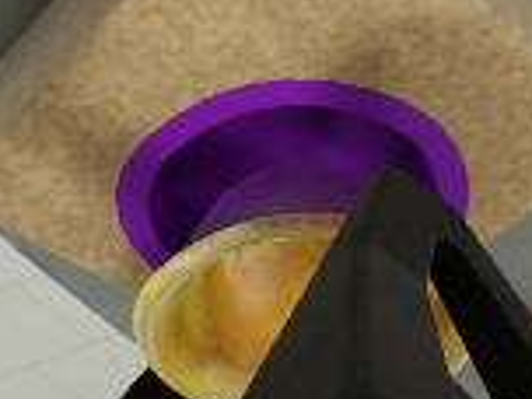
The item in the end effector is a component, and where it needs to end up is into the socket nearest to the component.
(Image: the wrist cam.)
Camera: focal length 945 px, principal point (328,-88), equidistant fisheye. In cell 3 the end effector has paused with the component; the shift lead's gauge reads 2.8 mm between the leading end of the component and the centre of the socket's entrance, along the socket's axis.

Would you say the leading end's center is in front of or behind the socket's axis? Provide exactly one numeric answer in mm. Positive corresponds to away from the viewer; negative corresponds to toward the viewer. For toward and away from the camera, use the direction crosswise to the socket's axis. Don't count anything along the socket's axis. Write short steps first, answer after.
Leading end at (300,229), socket at (295,212)
Gap along the axis ≈ 2.8 mm
Pushed straight in, it lands at (299,217)
Its miss has a component of 4.8 px away from the viewer
Scale that way ≈ 3.84 px/mm
Offset = 4.8 / 3.84 = 1.2 mm
Final answer: 1.2
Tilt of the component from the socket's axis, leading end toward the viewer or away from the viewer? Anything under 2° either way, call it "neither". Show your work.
If it were straight, the component would be seen about 50° from end-on
It's seen about 45° from end-on
Its tail end leans 50 - 45 = 5° toward the viewer, so its leading end points away from the viewer
Final answer: Away
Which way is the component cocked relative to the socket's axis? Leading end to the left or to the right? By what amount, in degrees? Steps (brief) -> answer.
Leading end at (300,229)
10 mm back along its center line: (304,273)
If it were straight, that would be at (305,276)
The difference has a component of 0.1 px to the left
At about 6.31 px/mm, that's 0.1 / 6.31 = 0.0 mm
Its tail end leans asin(0.0 / 10) = 0° that way
Final answer: 0°
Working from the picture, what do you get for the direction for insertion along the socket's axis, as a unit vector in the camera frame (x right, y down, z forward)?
[-0.09, -0.51, 0.86]
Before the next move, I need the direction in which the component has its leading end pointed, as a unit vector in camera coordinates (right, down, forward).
[-0.09, -0.43, 0.90]
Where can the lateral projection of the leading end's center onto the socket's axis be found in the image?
(296,225)
